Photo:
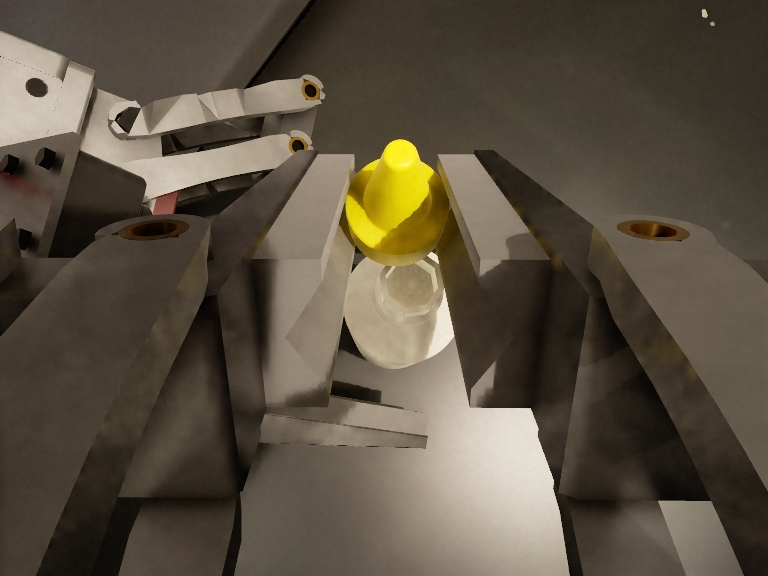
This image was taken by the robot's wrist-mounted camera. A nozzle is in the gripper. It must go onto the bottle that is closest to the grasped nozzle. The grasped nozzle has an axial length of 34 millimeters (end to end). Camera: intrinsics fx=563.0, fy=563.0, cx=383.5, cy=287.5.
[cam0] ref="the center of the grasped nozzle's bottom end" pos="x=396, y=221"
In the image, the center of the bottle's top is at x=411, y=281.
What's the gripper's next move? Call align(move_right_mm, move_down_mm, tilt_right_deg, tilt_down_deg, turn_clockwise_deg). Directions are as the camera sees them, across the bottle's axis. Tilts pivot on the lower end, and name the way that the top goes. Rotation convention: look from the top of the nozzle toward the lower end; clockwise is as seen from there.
align(4.2, 10.4, 1, 2, 0)

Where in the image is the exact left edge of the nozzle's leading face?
x=348, y=221

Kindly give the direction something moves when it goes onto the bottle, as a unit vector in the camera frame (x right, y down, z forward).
[-0.02, 0.15, 0.99]

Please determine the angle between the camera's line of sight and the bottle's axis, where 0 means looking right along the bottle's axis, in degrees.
10°

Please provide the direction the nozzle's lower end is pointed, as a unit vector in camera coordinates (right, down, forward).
[0.00, 0.19, 0.98]

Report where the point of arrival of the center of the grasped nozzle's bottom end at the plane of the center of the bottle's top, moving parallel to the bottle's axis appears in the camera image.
x=393, y=237
